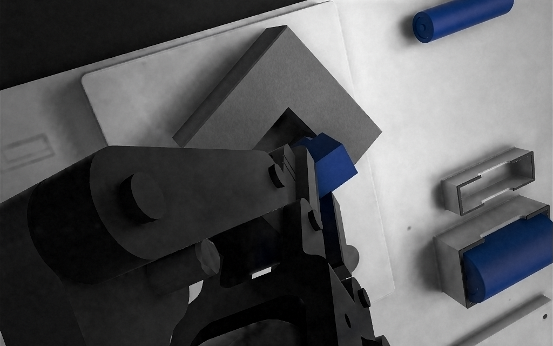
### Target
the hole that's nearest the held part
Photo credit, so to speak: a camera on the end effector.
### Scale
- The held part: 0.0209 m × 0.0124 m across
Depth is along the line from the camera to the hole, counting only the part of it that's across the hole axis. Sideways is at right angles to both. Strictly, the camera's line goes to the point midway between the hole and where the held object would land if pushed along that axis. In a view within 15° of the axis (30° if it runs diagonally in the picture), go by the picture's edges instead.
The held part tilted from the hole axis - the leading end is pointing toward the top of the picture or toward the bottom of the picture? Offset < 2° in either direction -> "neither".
Up
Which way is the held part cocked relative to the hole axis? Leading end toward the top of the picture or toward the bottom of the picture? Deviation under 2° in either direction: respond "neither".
Up
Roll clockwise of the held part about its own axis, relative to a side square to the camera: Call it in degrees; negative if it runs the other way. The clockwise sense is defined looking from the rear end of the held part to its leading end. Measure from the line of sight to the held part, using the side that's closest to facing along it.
18
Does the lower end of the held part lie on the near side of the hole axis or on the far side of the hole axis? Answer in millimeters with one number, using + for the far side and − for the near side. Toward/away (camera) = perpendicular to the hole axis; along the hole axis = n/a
5.4
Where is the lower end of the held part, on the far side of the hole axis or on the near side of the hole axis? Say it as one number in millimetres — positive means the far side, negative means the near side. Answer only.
5.4
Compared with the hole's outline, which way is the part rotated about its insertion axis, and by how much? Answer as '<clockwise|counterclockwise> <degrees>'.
clockwise 14
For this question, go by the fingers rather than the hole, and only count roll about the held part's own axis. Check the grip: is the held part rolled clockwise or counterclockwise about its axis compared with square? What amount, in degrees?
0°
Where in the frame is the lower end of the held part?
[296, 154]
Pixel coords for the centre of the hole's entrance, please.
[281, 146]
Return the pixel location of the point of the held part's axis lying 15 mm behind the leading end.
[311, 166]
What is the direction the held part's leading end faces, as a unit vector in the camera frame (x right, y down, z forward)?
[-0.32, -0.32, 0.89]
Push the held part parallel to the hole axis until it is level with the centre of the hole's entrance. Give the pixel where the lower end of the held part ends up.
[293, 152]
